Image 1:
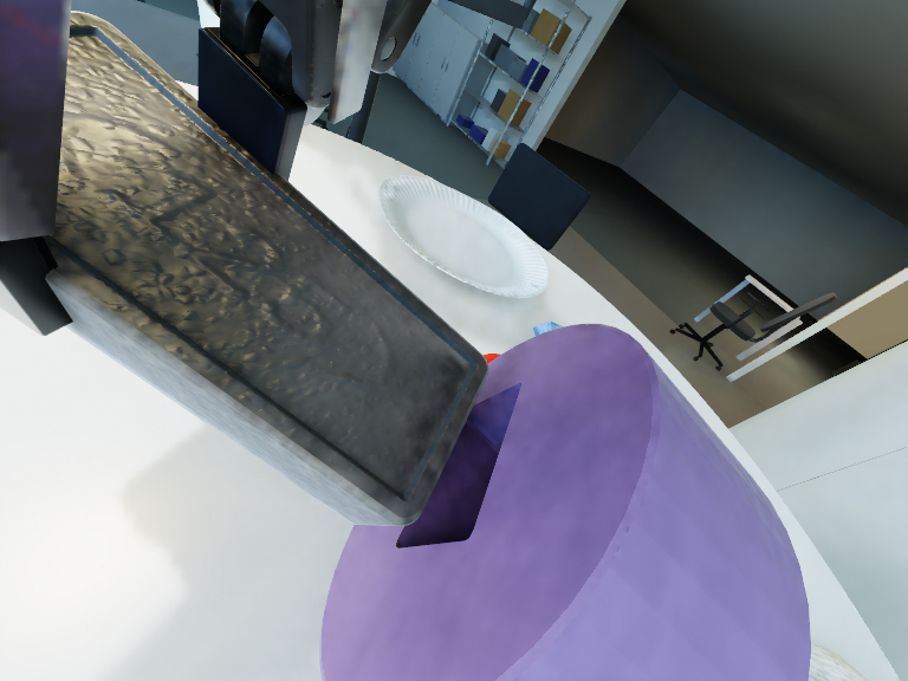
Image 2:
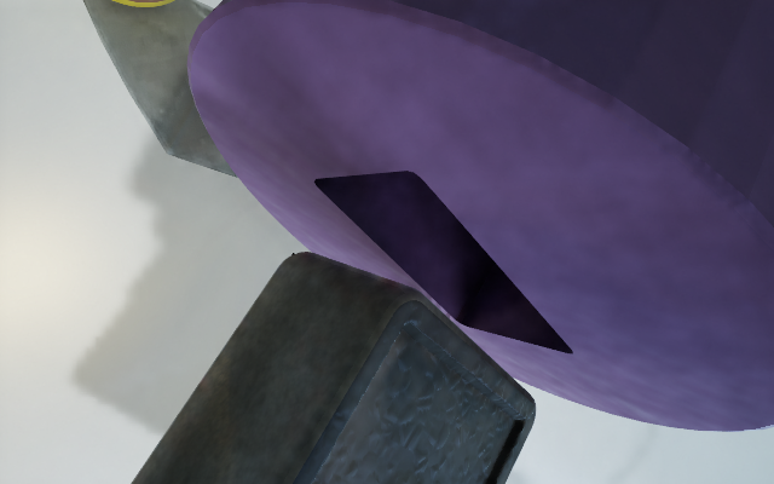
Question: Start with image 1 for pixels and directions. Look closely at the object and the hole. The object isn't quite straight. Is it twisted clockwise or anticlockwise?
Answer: clockwise
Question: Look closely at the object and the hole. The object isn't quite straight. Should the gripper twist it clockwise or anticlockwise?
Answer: anticlockwise
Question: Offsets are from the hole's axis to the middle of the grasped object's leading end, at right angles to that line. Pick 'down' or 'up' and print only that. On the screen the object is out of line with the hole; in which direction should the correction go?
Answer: up
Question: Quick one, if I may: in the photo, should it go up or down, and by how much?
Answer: Up, 3.1 mm
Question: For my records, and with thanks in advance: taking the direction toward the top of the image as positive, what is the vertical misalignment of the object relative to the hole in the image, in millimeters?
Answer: -3.1 mm
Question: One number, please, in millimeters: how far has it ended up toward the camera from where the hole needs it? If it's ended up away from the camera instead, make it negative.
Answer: +2.0 mm
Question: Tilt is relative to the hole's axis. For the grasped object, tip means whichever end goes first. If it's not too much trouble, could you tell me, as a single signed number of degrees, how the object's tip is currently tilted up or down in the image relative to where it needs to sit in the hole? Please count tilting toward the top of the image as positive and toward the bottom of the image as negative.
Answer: +4°
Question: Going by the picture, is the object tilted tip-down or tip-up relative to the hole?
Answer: tip-up
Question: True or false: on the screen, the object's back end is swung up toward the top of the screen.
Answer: False
